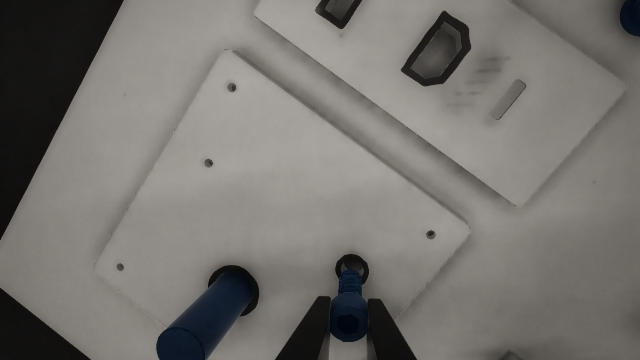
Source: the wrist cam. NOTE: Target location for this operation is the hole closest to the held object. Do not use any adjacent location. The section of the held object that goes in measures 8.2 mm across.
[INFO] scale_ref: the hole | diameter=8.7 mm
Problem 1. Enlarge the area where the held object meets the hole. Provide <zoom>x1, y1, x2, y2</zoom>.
<zoom>310, 230, 410, 330</zoom>
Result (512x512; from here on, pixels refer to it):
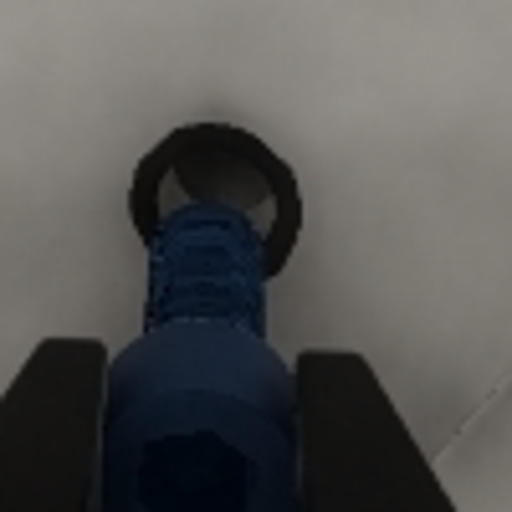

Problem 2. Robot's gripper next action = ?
Tilt the held object's rear end 5° left and 4° toward the camera, pivoting on its leading end. Shift the held object 2.1 mm toward the camera. Then slide it straight in.

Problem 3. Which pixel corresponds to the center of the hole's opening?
(215, 207)

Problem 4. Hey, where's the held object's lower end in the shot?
(206, 248)

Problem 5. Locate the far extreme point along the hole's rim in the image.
(202, 262)

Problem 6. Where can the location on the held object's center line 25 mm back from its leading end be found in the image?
(196, 450)

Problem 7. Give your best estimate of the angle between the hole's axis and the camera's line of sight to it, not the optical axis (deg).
23°

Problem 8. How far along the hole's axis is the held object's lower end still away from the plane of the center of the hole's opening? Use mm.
2.6 mm

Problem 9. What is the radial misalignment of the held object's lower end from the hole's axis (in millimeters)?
2.1 mm
